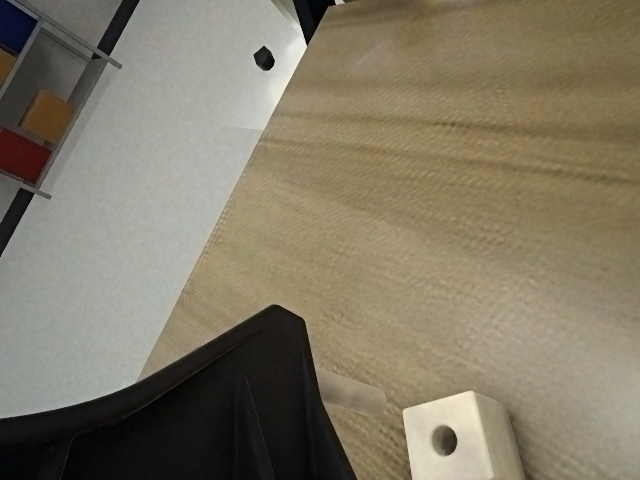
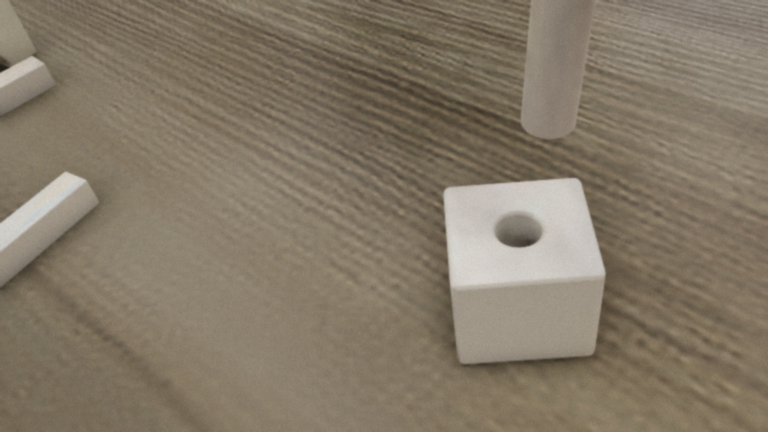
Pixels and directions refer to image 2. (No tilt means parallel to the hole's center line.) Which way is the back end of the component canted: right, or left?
It's canted right.
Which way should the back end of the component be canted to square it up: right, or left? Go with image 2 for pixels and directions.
It should be canted left.
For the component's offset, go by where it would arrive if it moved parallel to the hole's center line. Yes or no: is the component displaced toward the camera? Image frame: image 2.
Yes
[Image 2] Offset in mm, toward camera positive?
7.5 mm
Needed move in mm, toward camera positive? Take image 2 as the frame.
-7.5 mm
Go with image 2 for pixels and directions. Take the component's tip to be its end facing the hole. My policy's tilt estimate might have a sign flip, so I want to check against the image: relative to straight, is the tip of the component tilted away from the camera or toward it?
The tip is tilted away from the camera.
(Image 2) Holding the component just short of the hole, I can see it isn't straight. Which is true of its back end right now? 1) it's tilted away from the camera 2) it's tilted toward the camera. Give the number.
2
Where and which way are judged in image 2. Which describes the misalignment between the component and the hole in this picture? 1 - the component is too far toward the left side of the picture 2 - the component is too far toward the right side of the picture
2
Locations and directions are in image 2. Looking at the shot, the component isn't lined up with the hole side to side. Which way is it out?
Right
